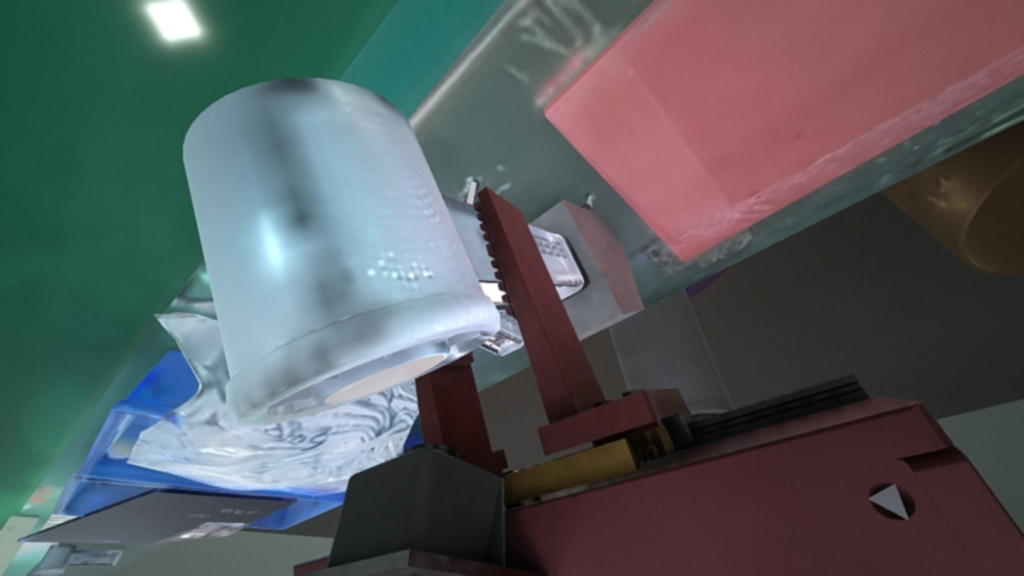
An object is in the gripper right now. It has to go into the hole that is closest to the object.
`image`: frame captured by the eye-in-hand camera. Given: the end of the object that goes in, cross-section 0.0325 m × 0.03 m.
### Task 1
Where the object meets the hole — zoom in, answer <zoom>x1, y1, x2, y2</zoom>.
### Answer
<zoom>340, 110, 660, 430</zoom>
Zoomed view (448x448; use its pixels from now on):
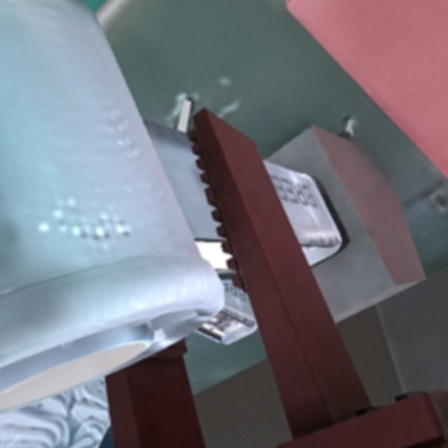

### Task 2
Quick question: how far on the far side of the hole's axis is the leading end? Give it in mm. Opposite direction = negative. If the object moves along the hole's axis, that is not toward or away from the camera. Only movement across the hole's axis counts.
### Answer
-2

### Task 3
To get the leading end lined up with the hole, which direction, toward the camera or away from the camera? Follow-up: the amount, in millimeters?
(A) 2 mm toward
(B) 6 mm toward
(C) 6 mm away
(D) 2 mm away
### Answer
D
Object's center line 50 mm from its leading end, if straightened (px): [216, 223]
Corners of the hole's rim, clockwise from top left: [255, 209], [314, 169], [353, 244], [288, 281]

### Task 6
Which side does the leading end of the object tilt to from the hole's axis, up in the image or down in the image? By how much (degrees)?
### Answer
Down, 2°

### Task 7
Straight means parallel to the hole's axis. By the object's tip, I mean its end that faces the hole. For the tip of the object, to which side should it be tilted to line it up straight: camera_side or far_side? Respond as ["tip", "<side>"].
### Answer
["tip", "camera_side"]
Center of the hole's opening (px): [301, 226]
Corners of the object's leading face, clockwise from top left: [245, 208], [308, 169], [347, 247], [278, 282]
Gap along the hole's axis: 11 mm
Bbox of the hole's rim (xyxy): [255, 169, 353, 281]
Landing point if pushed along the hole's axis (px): [306, 227]
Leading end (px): [293, 226]
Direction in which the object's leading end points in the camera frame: [0.48, 0.01, 0.88]
